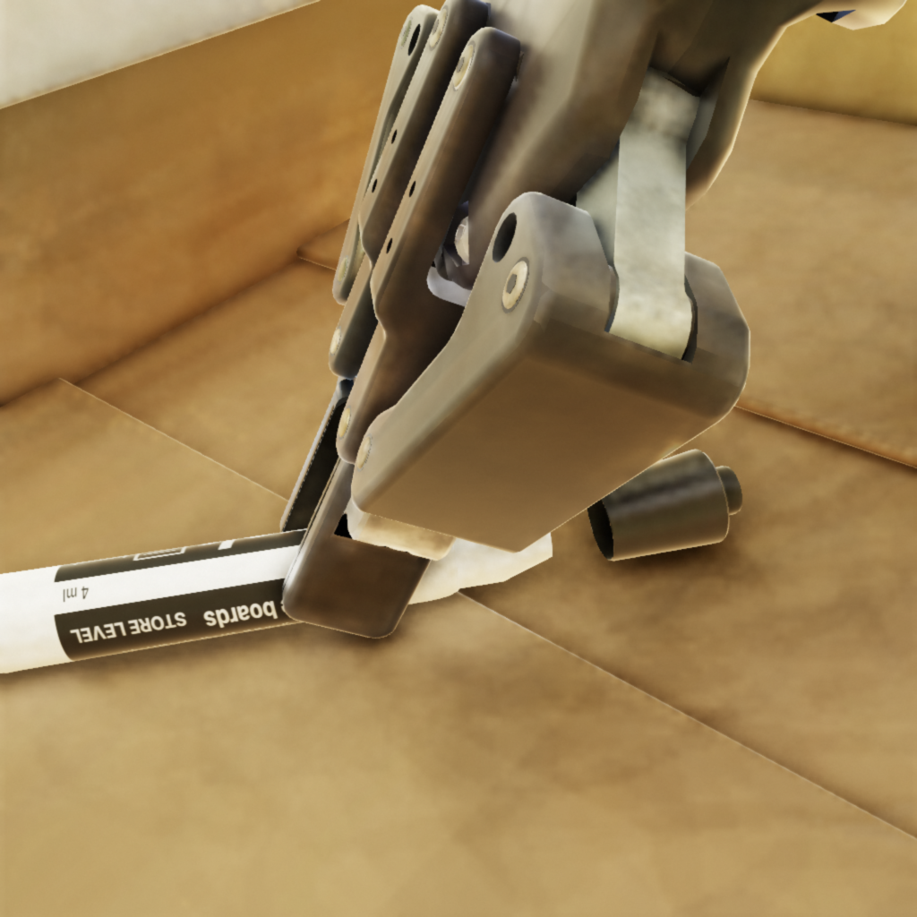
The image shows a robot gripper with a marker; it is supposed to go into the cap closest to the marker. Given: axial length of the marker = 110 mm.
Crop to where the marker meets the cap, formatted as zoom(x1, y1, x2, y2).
zoom(380, 340, 670, 630)
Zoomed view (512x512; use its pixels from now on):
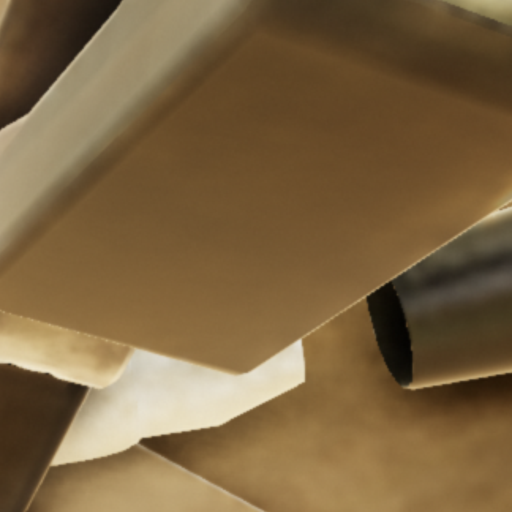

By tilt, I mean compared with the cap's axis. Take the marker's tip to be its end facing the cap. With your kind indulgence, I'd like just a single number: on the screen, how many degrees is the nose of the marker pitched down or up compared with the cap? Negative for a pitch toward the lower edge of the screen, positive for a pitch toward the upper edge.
-6°

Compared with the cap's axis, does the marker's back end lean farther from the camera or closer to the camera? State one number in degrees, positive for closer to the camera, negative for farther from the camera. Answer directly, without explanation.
-5

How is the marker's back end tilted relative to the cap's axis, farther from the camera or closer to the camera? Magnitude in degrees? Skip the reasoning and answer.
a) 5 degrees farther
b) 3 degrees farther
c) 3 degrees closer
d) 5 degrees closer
a
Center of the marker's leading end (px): [297, 345]
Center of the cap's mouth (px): [390, 322]
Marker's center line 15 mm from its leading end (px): [162, 367]
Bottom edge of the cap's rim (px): [408, 387]
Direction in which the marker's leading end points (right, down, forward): [0.99, -0.15, 0.05]
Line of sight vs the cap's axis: 75 degrees
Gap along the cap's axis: 11 mm
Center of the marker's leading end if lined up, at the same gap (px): [297, 347]
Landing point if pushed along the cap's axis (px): [391, 321]
